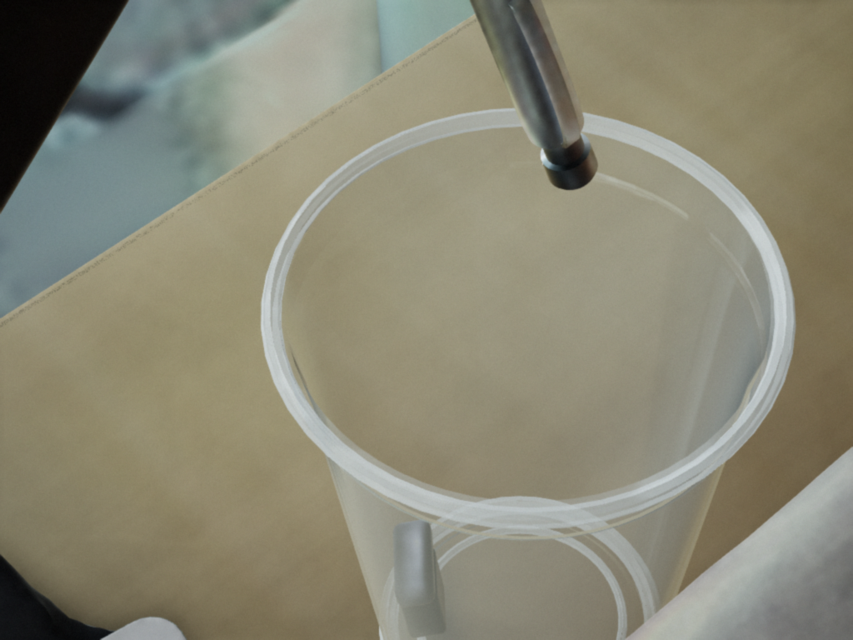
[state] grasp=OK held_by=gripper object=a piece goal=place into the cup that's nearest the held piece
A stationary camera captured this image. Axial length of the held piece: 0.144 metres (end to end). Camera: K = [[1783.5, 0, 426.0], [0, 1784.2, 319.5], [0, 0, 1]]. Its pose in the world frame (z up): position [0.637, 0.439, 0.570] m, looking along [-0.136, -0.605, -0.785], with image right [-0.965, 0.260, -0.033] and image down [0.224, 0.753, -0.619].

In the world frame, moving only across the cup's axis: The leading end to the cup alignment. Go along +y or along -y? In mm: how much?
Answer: -y, 1.4 mm

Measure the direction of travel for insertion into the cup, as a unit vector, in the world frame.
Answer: [0.00, 0.00, -1.00]

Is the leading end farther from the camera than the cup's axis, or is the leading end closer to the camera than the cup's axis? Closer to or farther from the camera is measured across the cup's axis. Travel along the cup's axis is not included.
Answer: farther

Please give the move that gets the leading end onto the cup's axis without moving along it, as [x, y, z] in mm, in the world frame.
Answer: [7.2, -1.4, 0.0]

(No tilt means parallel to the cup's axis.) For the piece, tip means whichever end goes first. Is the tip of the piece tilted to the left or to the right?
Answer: The tip is tilted to the right.

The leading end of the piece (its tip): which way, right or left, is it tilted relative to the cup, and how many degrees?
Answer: Right, 16°

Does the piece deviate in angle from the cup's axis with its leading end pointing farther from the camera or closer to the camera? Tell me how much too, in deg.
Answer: farther, 4°

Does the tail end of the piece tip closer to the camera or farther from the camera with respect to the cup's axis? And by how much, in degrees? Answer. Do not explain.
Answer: closer, 4°
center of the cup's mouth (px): (526, 293)
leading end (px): (573, 172)
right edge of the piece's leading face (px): (599, 168)
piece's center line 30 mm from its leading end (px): (524, 48)
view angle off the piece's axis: 42°
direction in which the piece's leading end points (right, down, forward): [0.31, 0.55, 0.77]
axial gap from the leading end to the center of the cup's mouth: 30.2 mm
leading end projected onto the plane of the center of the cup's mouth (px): (568, 290)
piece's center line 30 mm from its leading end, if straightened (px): (580, 34)
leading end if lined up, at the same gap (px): (528, 176)
